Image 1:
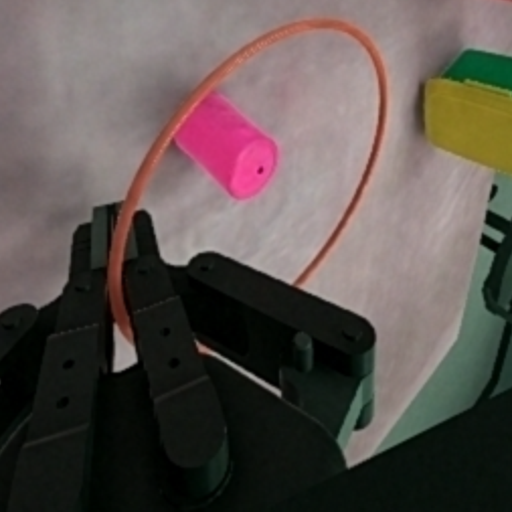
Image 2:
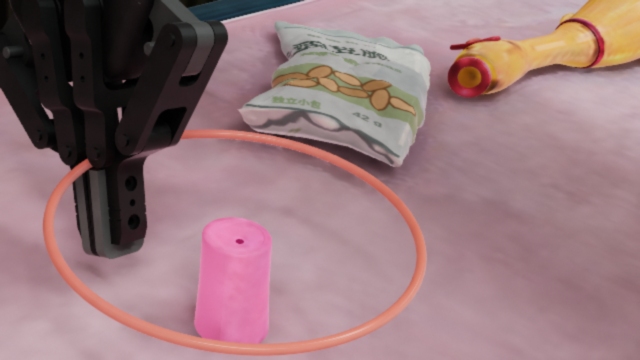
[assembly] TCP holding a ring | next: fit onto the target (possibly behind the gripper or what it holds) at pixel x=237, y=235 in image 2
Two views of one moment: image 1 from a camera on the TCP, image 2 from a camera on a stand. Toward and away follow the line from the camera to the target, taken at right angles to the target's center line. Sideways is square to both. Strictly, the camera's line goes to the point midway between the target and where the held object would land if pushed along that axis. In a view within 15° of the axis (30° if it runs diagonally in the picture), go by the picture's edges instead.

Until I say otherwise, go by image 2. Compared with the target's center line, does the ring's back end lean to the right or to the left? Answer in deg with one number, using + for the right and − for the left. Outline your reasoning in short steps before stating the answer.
Leading end at (239, 229)
10 mm back along its center line: (242, 207)
If it were straight, that would be at (242, 207)
The difference has a component of 0.4 px to the left
At about 2.64 px/mm, that's 0.4 / 2.64 = 0.2 mm
Its back end leans asin(0.2 / 10) = 1° that way, so its leading end points to the right
Final answer: -1
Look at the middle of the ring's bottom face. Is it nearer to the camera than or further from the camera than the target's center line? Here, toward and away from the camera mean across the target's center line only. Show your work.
Image 2: leading end at (239, 229), target at (237, 235)
Image 1: leading end at (277, 186), target at (255, 169)
Let g be the gap along the axis, d the offset away from image 2's camera, and s the offset to the right in image 2
s ≈ 0.4 mm
In image 2 it looks 2.4 mm out along the axis: 0.84 g + 0.54 d = 2.4
In image 1 it looks 11.2 mm out along the axis: 0.8 g - 0.6 d + 0.04 s = 11.2
Solving: g = 8.0 mm, d = -8.0 mm
Final answer: nearer
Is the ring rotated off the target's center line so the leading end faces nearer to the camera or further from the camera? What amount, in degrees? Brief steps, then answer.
If it were straight, the ring would be seen about 58° from end-on
It's seen about 55° from end-on
Its back end leans 58 - 55 = 3° nearer to the camera, so its leading end points further from the camera
Final answer: 3 deg further
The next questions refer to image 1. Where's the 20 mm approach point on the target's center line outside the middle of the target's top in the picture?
(289, 195)
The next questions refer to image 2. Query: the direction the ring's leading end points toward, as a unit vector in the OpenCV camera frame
[-0.15, 0.84, 0.51]
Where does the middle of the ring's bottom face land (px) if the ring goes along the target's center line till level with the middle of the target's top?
(236, 246)
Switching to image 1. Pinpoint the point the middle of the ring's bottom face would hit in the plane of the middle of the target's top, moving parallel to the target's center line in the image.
(264, 176)
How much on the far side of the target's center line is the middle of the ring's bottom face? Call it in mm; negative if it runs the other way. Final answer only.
8.1
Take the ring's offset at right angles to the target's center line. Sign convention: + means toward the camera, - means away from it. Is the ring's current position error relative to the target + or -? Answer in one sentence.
The error is -.
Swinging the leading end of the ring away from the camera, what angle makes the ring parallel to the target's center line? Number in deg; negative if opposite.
2
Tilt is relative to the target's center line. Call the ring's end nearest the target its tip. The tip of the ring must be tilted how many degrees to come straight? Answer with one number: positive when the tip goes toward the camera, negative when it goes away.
-2°
